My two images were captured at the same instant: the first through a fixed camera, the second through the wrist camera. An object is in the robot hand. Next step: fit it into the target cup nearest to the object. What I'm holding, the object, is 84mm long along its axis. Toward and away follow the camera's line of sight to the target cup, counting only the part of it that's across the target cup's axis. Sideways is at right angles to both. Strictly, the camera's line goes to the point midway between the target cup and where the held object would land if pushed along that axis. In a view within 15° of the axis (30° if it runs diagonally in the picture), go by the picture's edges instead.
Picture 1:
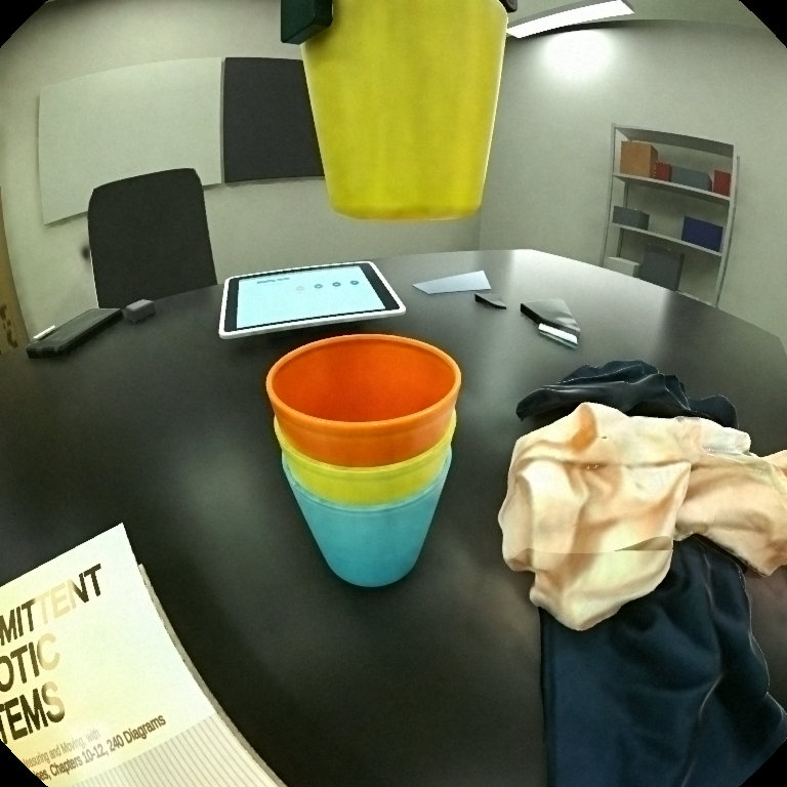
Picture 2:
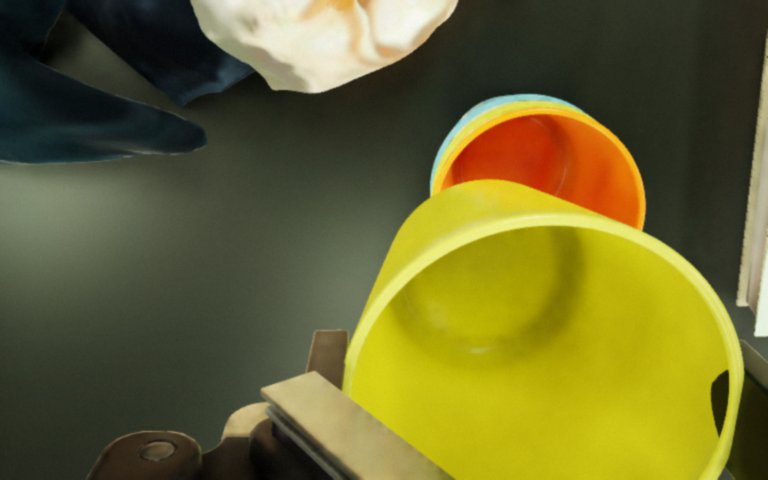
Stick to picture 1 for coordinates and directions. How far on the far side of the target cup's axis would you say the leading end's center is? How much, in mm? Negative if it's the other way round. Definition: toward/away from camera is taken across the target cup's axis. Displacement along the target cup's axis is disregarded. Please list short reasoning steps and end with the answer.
Picture 1: leading end at (405, 214), target cup at (363, 368)
Picture 2: leading end at (482, 271), target cup at (537, 214)
Let g be the gap along the axis, d the offset away from picture 1's camera, and s the offset to the right in picture 1
s ≈ 16.6 mm
In picture 1 it looks 60.1 mm out along the axis: 0.9 g + 0.44 d - 0.03 s = 60.1
In picture 2 it looks -21.4 mm across the axis (right is positive): -0.96 d - 0.29 s = -21.4
Solving: g = 58.9 mm, d = 17.3 mm
So: 17.3
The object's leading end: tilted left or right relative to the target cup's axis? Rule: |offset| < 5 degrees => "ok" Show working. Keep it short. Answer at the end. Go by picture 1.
Leading end at (405, 214)
50 mm back along its center line: (403, 92)
If it were straight, that would be at (407, 94)
The difference has a component of 3.7 px left
At about 2.68 px/mm, that's 3.7 / 2.68 = 1.4 mm
Its rear end leans asin(1.4 / 50) = 2° that way, so its leading end points right
So: ok
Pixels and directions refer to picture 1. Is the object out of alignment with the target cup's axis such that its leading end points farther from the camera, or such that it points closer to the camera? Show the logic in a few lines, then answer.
If it were straight, the object would be seen about 88° from end-on
It's seen about 85° from end-on
Its rear end leans 88 - 85 = 3° closer to the camera, so its leading end points farther from the camera
So: farther
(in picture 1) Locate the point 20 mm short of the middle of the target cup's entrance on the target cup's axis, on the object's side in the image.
(361, 321)
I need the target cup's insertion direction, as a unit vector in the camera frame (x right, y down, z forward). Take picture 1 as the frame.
[-0.01, 0.86, 0.51]
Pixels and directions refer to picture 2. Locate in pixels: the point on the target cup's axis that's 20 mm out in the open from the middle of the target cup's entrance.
(545, 230)
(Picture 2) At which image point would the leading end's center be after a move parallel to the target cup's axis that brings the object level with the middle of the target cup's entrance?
(471, 216)
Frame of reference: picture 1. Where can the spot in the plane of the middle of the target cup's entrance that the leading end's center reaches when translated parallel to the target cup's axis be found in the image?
(402, 351)
